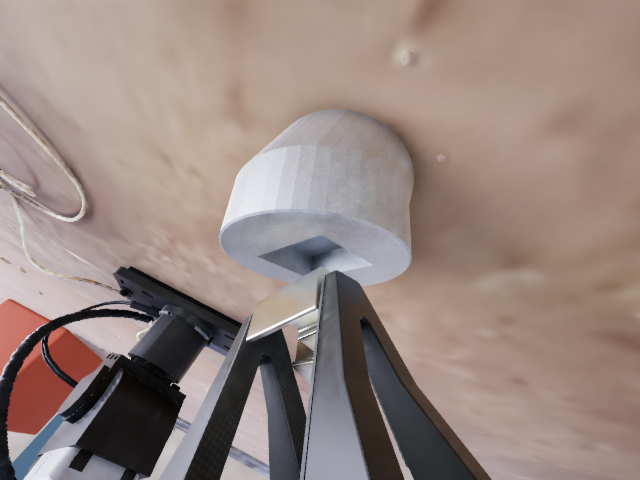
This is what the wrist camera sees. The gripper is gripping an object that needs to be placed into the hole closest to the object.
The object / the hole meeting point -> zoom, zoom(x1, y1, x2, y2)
zoom(200, 170, 430, 400)
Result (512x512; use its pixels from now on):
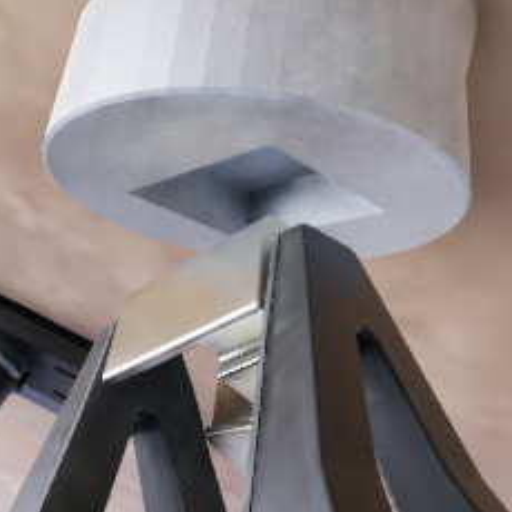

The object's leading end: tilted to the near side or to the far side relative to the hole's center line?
far side

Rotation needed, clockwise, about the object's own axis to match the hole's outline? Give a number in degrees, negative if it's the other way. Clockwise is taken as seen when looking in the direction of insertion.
-0.2

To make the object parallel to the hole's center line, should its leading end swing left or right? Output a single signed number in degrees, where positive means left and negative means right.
-1.1

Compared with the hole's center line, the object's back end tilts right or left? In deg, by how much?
right, 1.1°

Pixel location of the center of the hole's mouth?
[254, 202]

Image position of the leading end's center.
[244, 287]

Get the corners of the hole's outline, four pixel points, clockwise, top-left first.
[126, 192], [270, 144], [386, 212], [243, 241]

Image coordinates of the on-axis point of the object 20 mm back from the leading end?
[234, 398]

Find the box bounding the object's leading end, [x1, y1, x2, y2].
[130, 207, 363, 348]

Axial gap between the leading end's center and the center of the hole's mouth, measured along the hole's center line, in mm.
16.7 mm

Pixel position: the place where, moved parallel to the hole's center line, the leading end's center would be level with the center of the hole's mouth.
[255, 197]
